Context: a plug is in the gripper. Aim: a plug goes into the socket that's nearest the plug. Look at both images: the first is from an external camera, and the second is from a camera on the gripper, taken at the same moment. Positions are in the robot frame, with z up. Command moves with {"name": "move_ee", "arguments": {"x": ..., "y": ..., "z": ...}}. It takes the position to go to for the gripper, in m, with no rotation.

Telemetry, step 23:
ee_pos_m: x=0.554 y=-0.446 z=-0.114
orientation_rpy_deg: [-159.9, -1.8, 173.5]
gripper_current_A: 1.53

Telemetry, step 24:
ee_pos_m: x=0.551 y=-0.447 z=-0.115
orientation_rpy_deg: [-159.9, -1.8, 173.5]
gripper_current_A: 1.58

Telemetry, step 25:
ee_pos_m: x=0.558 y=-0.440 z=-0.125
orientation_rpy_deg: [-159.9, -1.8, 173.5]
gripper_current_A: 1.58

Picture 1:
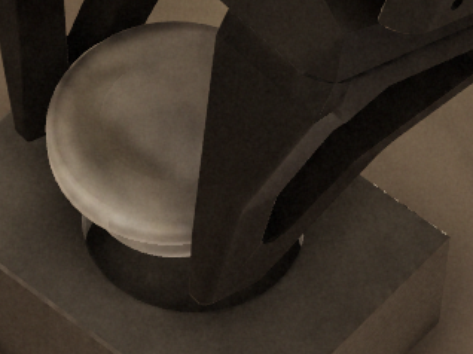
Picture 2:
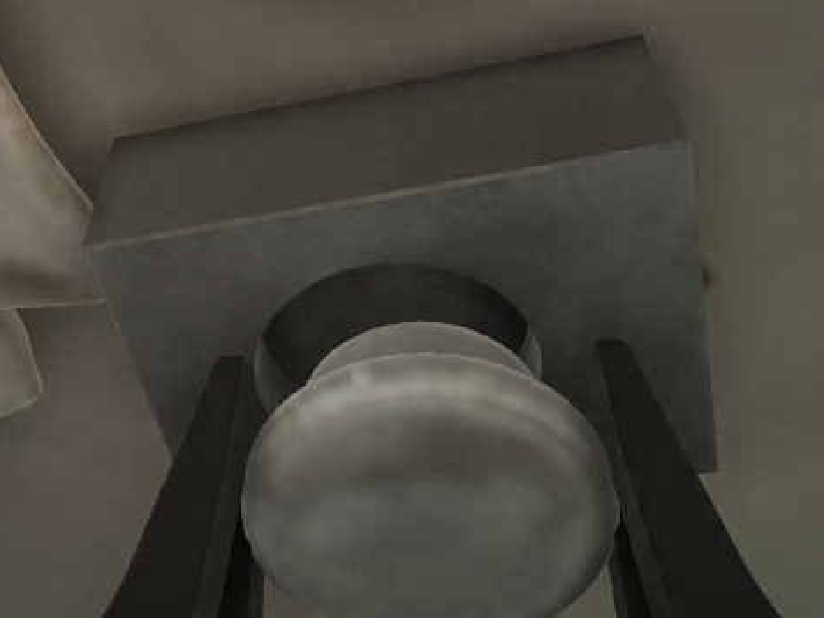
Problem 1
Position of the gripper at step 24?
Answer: x=0.551 y=-0.447 z=-0.115
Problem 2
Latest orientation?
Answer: [-159.9, -1.8, 173.5]
